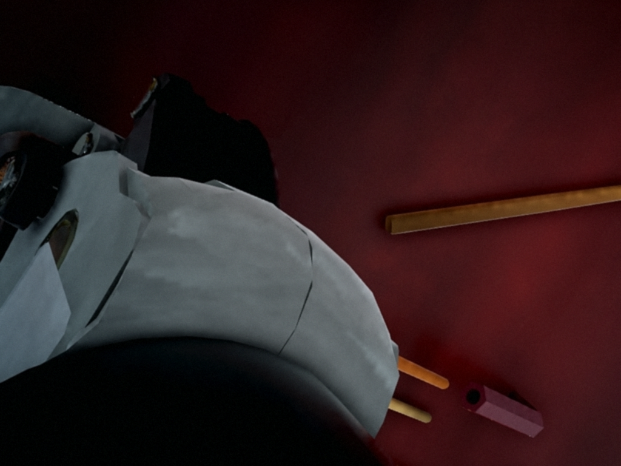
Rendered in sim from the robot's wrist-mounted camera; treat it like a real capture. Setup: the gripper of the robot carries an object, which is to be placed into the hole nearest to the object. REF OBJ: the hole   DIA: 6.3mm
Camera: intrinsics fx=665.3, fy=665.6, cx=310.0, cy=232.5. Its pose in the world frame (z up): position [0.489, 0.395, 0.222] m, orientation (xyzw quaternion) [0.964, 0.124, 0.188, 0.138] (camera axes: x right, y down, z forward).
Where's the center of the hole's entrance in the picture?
[473, 396]

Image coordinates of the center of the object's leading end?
[445, 384]

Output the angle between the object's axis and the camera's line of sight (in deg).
41

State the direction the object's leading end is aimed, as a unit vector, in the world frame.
[0.95, -0.29, -0.12]

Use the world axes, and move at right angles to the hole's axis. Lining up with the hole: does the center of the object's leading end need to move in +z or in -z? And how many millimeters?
6.2 mm +z

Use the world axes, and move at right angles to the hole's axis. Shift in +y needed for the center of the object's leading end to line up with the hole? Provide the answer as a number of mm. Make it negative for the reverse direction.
+1.4

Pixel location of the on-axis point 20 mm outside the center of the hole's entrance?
[444, 383]

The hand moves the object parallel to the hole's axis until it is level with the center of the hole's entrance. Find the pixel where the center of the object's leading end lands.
[460, 391]

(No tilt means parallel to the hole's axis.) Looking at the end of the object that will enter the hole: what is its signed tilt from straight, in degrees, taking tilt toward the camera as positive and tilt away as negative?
5°

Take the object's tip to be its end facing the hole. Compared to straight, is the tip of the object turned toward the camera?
Yes

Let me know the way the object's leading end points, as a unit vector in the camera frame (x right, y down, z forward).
[0.73, 0.41, 0.55]

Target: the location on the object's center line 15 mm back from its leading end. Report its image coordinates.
[421, 373]

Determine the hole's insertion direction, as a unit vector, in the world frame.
[0.93, -0.30, -0.20]

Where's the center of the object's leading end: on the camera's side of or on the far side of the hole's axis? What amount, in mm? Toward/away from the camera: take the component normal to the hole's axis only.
6.6 mm to the far side

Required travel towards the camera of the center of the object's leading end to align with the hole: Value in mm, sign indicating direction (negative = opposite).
+6.6
